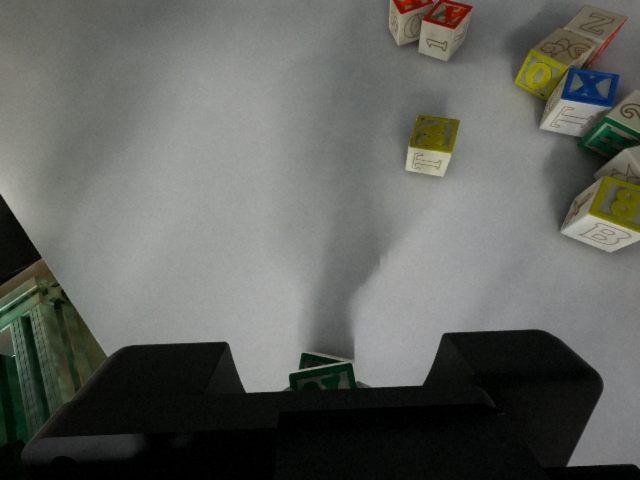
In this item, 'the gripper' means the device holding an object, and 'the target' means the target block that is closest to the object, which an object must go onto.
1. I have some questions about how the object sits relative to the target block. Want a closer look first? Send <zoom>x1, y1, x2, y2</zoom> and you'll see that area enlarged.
<zoom>230, 300, 410, 480</zoom>
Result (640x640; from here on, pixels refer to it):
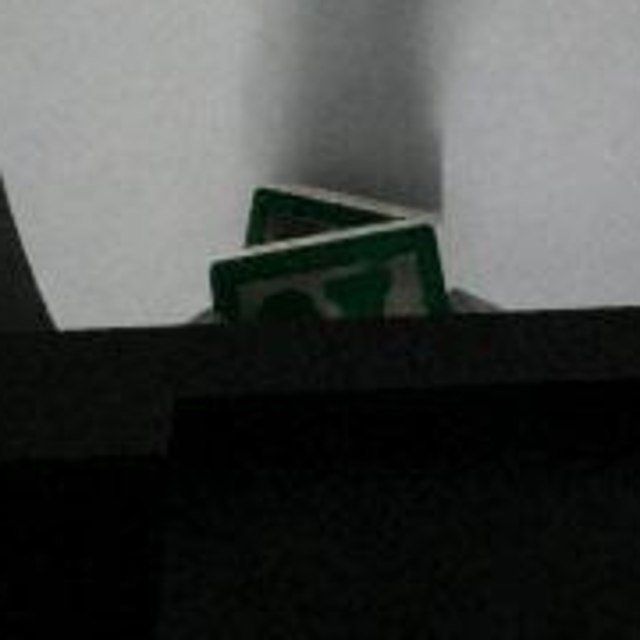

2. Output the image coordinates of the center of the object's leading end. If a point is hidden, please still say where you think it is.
(336, 340)

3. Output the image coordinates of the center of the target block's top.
(323, 302)

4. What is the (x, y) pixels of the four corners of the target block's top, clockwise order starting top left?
(253, 184), (431, 222), (401, 434), (213, 383)

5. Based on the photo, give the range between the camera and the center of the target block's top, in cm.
18.3 cm

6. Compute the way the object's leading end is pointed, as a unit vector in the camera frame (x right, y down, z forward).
[0.00, 0.37, 0.93]

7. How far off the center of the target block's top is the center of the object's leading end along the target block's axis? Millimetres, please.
Can't tell exactly when looking along the axis: roughly 0 to 20 mm. A look from the side would help.

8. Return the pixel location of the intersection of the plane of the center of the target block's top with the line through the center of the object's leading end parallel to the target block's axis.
(342, 335)

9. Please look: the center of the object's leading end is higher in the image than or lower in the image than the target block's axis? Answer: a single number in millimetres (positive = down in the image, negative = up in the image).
4.5

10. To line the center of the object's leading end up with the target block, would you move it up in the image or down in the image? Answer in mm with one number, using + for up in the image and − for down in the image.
4.5

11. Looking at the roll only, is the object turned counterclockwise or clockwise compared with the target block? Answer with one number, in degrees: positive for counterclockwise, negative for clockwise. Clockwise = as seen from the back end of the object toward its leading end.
20

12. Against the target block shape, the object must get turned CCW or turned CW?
CW

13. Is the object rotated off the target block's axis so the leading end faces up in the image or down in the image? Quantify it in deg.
Down, 1°

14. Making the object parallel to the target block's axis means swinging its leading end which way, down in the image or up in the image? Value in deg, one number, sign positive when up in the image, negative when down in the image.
1

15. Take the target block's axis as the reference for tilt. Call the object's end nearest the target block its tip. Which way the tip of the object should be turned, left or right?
It should be turned to the right.
